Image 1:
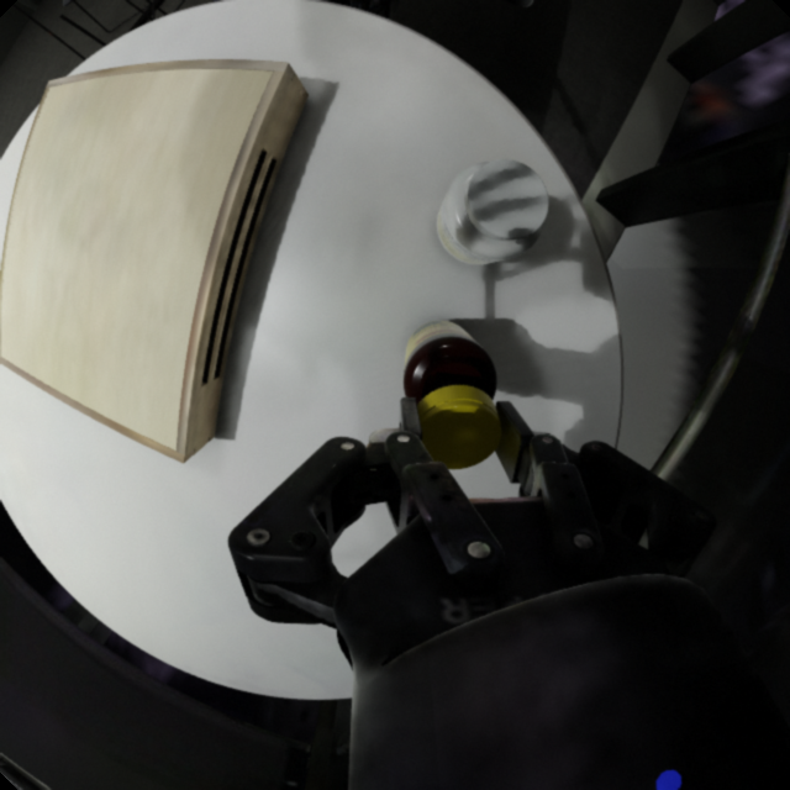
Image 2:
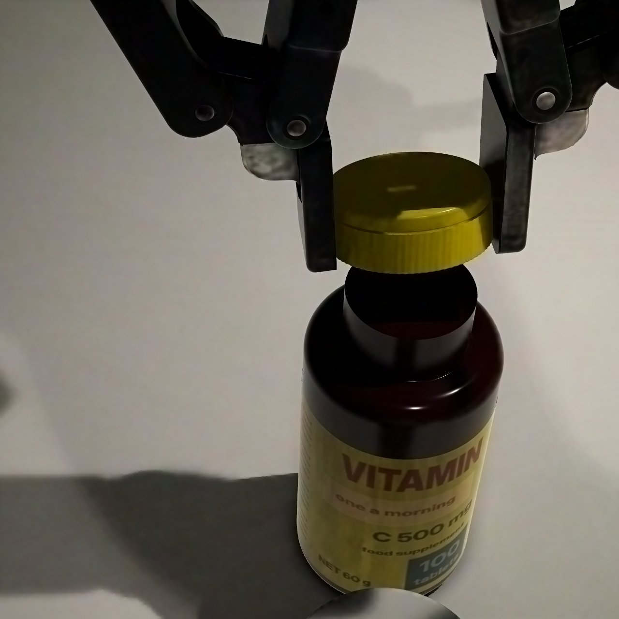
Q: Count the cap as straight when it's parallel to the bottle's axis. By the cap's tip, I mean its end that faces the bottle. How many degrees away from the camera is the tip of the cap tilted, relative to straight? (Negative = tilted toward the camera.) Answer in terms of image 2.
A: -18.1°
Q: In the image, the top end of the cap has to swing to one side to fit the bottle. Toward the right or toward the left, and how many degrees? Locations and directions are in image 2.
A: Toward the right, 8.3°
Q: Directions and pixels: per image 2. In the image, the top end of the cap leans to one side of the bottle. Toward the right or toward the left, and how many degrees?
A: Toward the left, 8.3°
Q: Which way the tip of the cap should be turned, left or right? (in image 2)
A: It should be turned to the left.
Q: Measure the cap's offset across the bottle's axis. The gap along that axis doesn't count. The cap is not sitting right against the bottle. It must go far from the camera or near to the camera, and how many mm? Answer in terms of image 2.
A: Near to the camera, by 9 mm.
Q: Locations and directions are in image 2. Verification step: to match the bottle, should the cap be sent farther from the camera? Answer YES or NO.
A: NO
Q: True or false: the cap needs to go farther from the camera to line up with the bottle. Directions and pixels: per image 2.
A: False
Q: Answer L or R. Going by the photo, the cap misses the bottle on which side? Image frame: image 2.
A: L
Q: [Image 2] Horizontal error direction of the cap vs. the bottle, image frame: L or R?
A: L
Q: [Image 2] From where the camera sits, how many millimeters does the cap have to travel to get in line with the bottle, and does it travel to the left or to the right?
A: 2 mm, to the right
